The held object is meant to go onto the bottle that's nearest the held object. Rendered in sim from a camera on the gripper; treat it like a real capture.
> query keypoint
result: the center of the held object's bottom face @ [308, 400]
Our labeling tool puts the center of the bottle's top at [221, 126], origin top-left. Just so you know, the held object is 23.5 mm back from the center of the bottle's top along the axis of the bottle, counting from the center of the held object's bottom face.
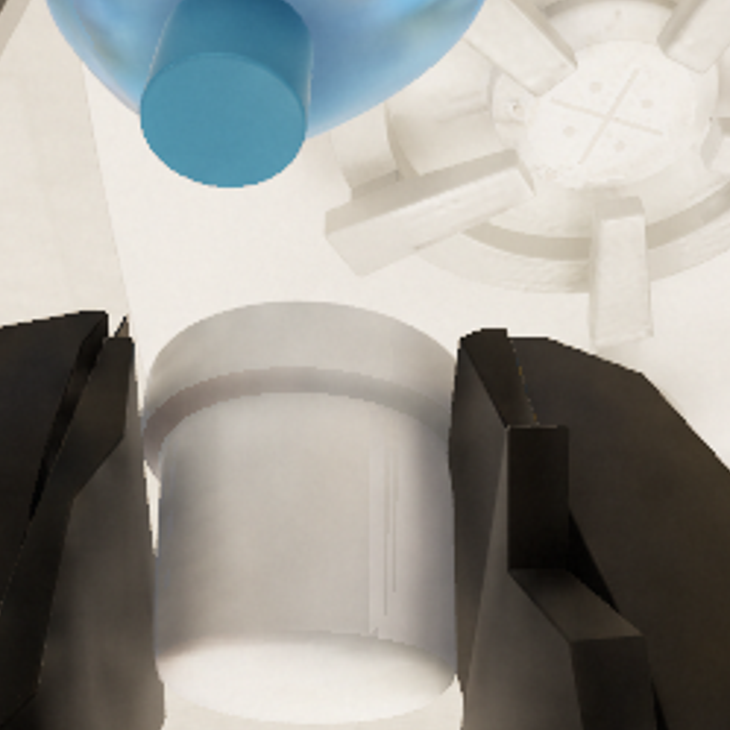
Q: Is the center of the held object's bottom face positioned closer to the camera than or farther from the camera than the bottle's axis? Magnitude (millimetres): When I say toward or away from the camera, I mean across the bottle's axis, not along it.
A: 7.4 mm farther
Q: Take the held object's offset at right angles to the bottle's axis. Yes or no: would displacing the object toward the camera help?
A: Yes
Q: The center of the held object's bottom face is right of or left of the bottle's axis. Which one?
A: right
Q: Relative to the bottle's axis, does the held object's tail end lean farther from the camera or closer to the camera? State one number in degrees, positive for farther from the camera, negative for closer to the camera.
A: 1.6
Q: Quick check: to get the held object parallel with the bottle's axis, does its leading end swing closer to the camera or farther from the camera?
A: farther
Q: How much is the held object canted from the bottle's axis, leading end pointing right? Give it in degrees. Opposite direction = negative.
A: 0.0
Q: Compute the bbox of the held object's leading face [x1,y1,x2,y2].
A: [147, 295, 471, 480]
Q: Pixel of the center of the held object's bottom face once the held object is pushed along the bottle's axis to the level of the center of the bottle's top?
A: [317, 199]
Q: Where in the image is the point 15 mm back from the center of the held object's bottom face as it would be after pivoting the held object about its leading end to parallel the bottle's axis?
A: [305, 572]
